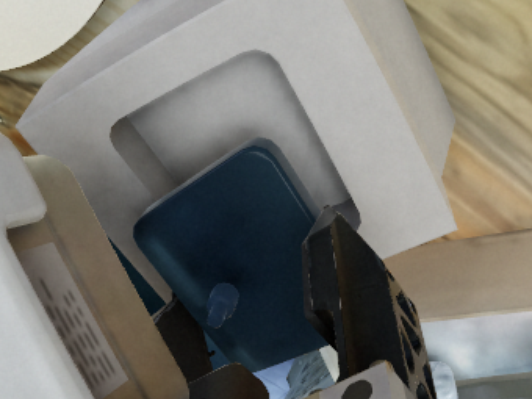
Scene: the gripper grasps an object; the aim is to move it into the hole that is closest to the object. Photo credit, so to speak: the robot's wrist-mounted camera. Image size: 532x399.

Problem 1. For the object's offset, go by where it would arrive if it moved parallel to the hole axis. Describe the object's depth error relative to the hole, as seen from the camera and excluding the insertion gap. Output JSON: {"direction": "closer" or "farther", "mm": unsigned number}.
{"direction": "farther", "mm": 19}
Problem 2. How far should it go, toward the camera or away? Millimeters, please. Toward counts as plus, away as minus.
+19 mm
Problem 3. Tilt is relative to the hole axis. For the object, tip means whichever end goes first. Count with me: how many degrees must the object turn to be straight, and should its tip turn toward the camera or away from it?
14.6 degrees, toward the camera.
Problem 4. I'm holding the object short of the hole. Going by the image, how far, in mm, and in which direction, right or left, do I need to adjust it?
7 mm, left
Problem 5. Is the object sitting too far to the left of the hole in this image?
No
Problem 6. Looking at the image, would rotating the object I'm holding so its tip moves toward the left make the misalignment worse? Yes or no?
No
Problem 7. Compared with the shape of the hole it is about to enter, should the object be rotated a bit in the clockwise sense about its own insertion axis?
Yes
